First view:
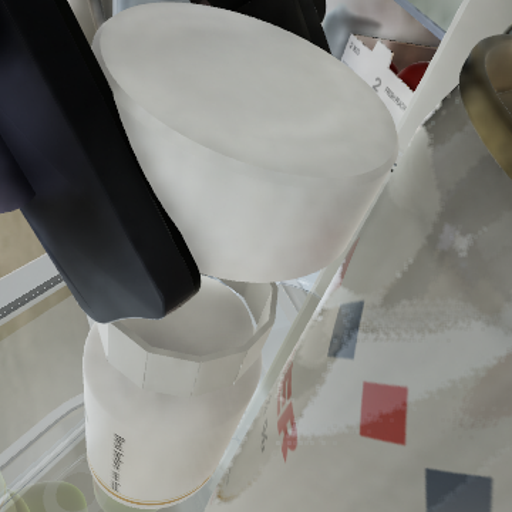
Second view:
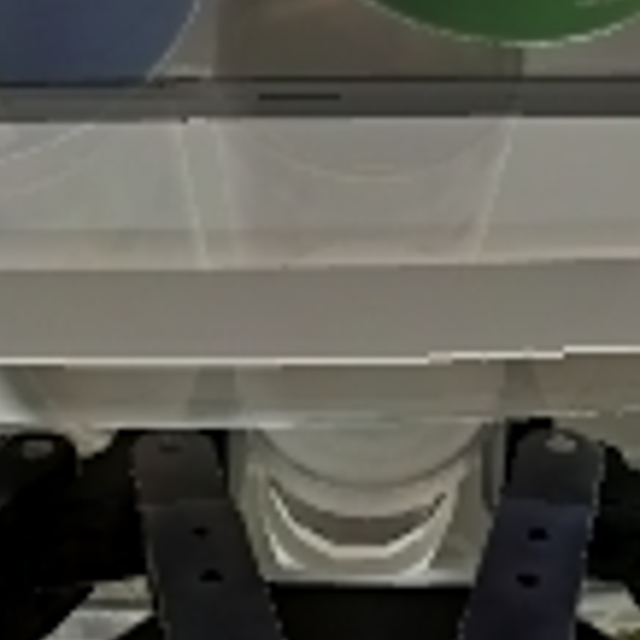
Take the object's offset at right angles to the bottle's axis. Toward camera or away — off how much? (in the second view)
3 mm away from the camera.
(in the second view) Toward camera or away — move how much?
3 mm toward the camera.
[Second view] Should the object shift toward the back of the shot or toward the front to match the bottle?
Toward the front
